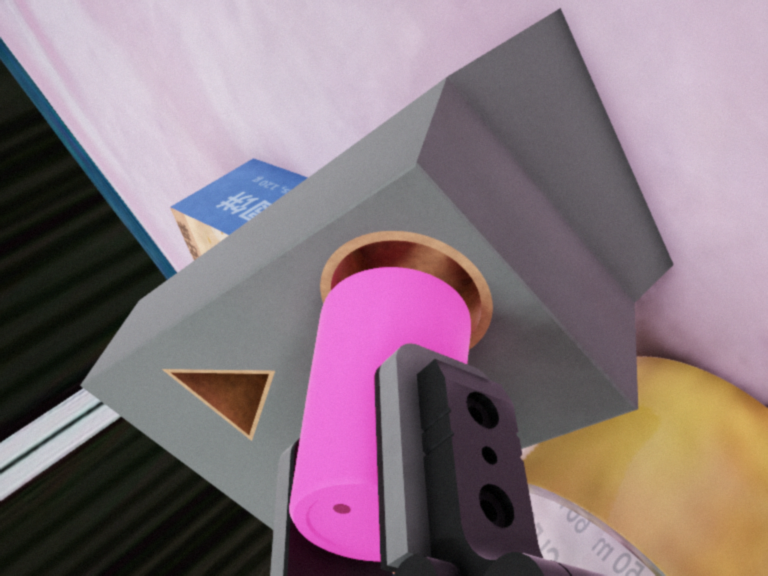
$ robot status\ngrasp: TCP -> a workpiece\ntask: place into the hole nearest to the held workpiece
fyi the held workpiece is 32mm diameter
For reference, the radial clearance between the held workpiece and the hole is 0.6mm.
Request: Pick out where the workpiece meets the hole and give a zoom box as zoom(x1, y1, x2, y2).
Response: zoom(150, 156, 570, 576)
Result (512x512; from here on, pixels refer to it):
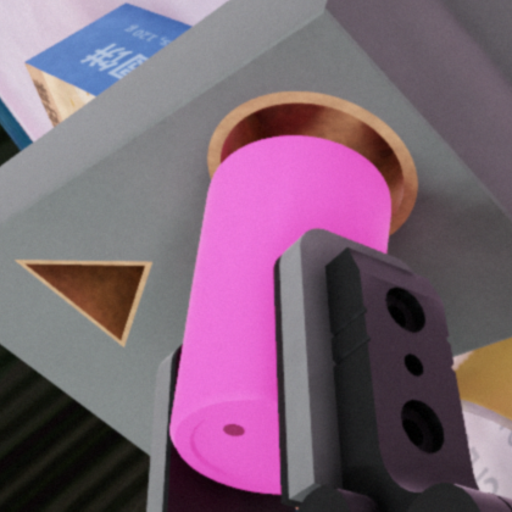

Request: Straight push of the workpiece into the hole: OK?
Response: Not yet. Tilt the workpiece's rear end 7.7 degrees left, pivoting on its leading end. Shift the workpiece 1 mm right and 2 mm toward the camera. Then guide it straight in.
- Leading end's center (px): (299,202)
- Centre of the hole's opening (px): (310,177)
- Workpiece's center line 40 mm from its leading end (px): (276,405)
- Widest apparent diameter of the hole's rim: 186 px
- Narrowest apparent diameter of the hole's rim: 136 px
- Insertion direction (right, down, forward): [0.22, -0.64, 0.73]
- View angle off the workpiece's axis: 46.6 degrees
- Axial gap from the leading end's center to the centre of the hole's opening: 5 mm
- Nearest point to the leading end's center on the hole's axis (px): (304,197)
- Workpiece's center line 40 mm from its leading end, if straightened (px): (241,392)
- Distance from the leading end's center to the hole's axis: 2 mm
